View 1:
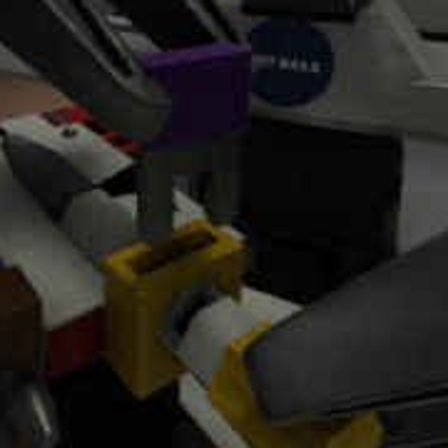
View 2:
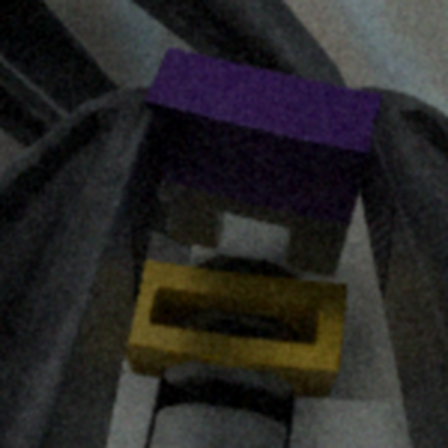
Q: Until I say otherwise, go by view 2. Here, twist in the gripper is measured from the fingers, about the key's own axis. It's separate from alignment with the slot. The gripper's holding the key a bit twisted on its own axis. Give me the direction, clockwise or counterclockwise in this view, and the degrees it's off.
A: Clockwise, 15°
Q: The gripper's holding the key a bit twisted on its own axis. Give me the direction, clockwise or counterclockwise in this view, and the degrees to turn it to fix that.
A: Counterclockwise, 15°
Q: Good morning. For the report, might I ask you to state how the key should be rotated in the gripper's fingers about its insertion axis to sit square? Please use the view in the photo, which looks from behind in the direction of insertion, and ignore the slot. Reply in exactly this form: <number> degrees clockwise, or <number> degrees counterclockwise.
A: 15 degrees counterclockwise
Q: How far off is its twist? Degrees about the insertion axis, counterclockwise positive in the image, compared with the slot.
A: -8
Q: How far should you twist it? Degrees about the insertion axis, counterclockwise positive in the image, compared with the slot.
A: +8
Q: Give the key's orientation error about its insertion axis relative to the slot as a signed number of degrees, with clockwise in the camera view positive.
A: 8°
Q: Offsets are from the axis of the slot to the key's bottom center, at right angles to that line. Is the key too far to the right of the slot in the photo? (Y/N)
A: Y
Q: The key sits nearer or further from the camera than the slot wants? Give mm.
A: Further, 6.9 mm.
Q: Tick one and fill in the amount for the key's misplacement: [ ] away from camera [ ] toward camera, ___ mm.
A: Away from camera, 6.9 mm
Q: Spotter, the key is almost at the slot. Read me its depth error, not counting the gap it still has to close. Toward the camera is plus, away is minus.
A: -6.9 mm
